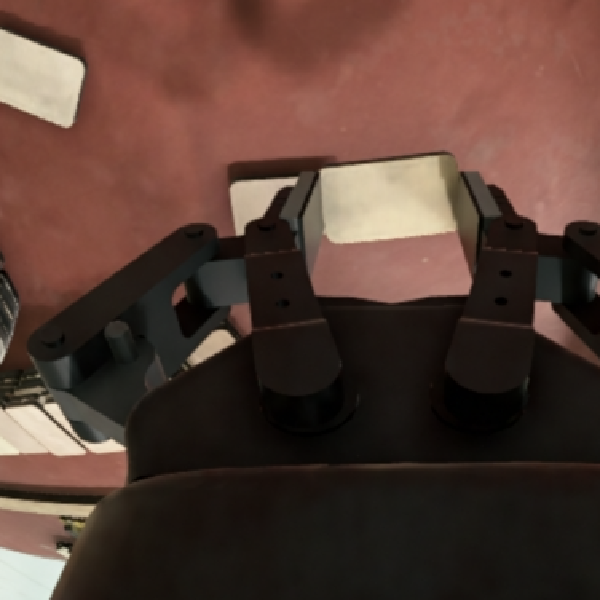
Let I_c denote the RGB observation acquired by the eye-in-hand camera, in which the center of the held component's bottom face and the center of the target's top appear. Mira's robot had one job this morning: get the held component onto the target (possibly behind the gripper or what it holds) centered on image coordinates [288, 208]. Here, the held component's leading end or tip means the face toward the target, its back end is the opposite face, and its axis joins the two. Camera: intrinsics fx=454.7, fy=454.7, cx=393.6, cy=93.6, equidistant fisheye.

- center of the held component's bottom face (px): (390, 195)
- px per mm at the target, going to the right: 2.3
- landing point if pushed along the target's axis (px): (367, 159)
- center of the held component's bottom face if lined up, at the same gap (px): (296, 253)

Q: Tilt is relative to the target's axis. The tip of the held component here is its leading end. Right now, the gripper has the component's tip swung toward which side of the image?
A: Right

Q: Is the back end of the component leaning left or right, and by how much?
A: Left, 14°

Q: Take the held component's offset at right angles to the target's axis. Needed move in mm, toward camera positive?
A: -10.2 mm

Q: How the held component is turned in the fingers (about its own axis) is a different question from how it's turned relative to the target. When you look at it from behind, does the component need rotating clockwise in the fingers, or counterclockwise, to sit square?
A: clockwise

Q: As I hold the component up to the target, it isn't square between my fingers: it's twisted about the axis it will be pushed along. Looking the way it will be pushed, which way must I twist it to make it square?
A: Clockwise

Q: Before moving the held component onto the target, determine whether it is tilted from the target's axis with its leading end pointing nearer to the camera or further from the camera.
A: further

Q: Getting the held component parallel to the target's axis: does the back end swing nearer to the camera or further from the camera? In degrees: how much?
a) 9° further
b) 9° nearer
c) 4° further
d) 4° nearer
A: a

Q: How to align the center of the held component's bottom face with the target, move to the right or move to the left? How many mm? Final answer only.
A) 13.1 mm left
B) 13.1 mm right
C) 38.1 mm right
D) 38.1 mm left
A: D

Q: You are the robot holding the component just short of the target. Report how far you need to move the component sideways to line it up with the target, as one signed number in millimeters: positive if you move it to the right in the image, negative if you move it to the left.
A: -38.1 mm

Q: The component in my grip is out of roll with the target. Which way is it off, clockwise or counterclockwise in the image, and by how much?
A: Counterclockwise, by 7°.

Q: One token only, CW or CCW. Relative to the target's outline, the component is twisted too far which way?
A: CCW
